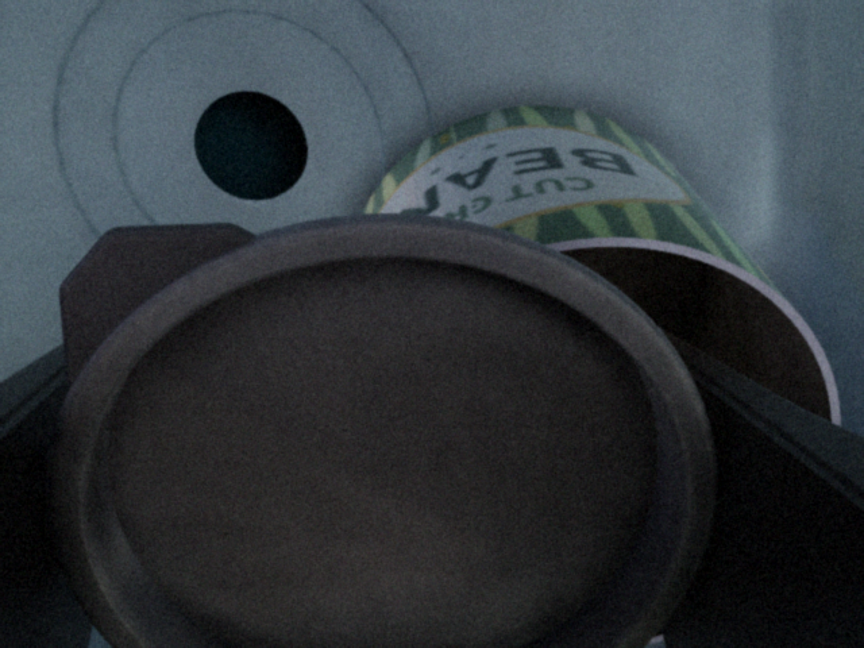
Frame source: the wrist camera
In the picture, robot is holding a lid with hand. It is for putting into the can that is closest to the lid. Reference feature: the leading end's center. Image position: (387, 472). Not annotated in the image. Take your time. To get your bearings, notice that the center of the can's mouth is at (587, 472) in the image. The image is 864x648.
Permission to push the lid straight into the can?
No. Shift the lid 22.4 mm right and 12.2 mm away from the camera. Then guide it straight in.
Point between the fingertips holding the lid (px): (376, 339)
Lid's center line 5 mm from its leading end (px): (387, 502)
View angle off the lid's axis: 37°
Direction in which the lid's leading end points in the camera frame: [-0.05, -0.48, 0.88]
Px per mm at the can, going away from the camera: 6.6
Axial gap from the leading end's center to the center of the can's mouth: 10.1 mm
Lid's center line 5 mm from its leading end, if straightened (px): (387, 501)
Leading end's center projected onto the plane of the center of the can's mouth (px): (386, 421)
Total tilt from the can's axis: 1°
